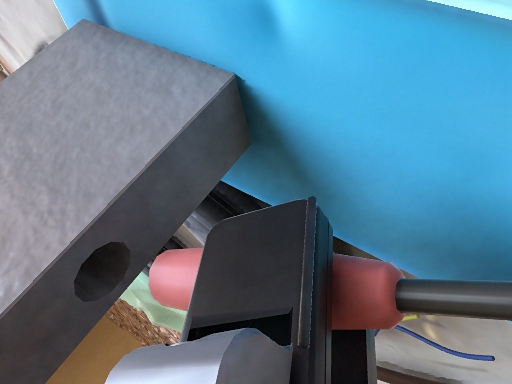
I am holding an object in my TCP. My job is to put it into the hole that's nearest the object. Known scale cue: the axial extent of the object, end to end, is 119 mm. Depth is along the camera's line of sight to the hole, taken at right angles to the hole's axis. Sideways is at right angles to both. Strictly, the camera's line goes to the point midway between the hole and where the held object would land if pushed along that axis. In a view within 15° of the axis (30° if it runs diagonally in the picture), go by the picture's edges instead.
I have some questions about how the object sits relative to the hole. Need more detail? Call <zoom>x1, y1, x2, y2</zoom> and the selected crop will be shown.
<zoom>50, 150, 210, 310</zoom>
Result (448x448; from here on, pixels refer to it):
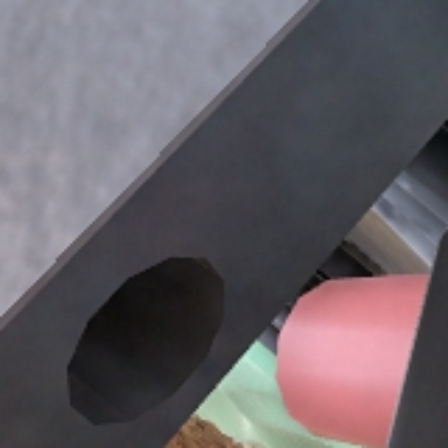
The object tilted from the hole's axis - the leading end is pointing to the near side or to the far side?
far side
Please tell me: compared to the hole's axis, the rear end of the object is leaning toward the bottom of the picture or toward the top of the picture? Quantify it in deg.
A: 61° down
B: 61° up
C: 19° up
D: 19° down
C
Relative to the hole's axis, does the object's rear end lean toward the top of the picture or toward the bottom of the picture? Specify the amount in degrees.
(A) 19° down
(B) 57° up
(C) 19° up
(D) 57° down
C
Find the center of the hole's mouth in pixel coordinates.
(150,340)
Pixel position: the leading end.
(319,357)
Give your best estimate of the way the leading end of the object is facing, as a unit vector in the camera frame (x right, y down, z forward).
[-0.81, 0.07, 0.58]
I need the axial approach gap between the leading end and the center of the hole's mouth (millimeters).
13
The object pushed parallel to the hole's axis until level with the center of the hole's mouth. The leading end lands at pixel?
(205,278)
